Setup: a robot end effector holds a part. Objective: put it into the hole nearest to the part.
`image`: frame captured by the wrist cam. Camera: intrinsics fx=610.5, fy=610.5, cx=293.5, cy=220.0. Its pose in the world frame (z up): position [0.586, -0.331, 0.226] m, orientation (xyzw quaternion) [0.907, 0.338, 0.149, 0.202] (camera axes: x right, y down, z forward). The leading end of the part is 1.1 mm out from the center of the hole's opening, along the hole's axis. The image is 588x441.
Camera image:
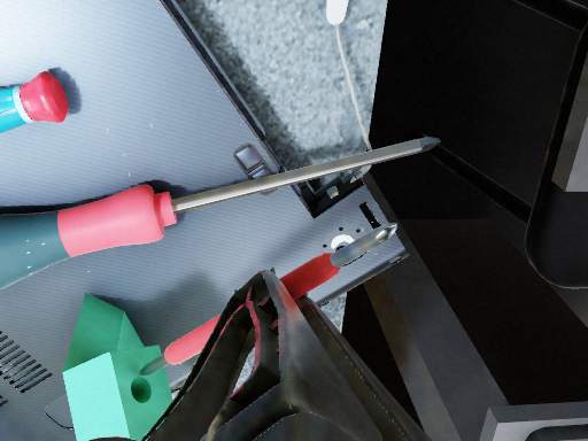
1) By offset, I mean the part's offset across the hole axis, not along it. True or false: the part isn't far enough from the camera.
False

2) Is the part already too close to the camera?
No

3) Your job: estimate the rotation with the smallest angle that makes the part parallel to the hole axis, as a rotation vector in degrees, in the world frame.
[-3, 4, -9]

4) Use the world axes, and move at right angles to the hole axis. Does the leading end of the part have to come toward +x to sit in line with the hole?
Yes

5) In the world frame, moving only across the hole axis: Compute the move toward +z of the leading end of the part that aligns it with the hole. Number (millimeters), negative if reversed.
+4.0

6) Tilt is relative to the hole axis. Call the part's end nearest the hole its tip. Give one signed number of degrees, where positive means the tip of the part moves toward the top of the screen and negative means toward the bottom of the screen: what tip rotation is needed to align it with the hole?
5

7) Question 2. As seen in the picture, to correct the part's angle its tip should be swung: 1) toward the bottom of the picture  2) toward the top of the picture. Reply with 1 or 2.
2

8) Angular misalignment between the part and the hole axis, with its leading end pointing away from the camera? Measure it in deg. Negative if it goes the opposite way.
+9

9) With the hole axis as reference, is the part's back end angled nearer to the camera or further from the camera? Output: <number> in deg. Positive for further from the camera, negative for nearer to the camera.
-9
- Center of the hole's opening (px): x=141, y=389
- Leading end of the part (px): x=141, y=373
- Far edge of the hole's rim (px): x=150, y=386
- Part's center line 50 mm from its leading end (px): x=242, y=314
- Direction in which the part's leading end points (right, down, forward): [-0.69, 0.46, 0.56]
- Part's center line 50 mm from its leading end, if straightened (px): x=264, y=323
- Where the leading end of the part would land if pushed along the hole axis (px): x=139, y=374
